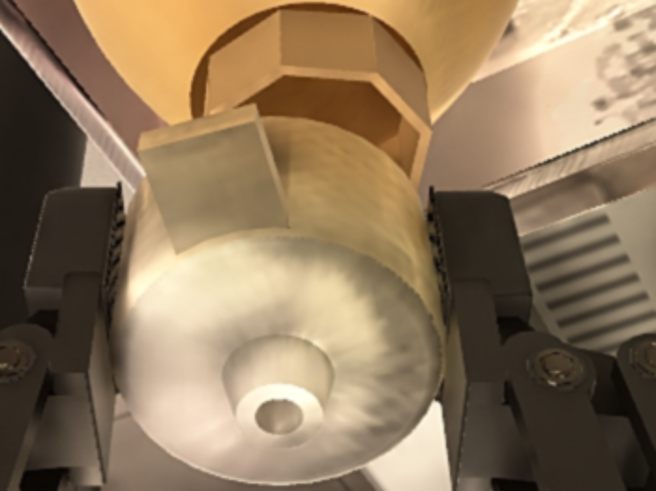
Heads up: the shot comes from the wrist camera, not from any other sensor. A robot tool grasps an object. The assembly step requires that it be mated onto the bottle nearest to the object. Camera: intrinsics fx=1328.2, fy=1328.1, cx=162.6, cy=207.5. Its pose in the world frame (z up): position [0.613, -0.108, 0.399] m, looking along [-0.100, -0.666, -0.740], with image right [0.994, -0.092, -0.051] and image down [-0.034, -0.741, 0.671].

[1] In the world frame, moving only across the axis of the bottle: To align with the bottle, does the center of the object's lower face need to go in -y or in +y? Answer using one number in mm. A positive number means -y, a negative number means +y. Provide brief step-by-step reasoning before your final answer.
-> Move right ≈ 5.3 mm, along [1.00, 0.00, 0.00]
Move away from the camera ≈ 2.0 mm, along [0.00, -1.00, 0.00]
y: 5.3 × 0.0 + 2.0 × -1.0 = -2.0 mm
=> 2.0
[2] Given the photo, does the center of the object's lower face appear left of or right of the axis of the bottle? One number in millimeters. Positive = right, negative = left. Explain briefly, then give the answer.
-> Leading end at (273, 242), bottle at (313, 158)
Gap along the axis ≈ 18.1 mm
Pushed straight on, it lands at (272, 148)
Its miss has a component of 40.5 px left
Scale that way ≈ 7.6 px/mm
Offset = 40.5 / 7.6 = 5.3 mm
=> -5.3
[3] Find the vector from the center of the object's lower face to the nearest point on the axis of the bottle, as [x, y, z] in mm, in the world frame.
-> [5.3, -2.0, 0.0]
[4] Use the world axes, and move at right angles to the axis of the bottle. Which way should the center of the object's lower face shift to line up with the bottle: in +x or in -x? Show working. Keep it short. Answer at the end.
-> Move right ≈ 5.3 mm, along [1.00, 0.00, 0.00]
Move away from the camera ≈ 2.0 mm, along [0.00, -1.00, 0.00]
x: 5.3 × 1.0 + 2.0 × 0.0 = 5.3 mm
=> +x
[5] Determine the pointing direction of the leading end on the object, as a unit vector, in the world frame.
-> [-0.02, -0.13, -0.99]
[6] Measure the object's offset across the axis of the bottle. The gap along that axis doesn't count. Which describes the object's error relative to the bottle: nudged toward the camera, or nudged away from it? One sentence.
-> It's nudged toward the camera.
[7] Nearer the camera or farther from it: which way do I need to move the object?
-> Farther from it.
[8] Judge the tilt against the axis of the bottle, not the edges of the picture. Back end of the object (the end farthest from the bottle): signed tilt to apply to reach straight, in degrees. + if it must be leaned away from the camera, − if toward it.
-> 8°
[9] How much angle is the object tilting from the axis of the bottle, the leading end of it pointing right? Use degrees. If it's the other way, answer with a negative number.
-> -1
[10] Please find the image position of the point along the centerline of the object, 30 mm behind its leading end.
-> (280, 414)
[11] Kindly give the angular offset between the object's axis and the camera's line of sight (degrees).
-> 36°
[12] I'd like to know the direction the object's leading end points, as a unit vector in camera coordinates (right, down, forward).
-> [0.05, -0.57, 0.82]
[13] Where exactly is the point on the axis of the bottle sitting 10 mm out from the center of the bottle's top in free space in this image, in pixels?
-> (315, 209)
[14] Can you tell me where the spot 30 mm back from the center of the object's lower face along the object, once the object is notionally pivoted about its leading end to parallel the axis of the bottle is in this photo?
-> (276, 440)
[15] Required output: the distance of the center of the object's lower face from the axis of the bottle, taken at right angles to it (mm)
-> 5.7 mm
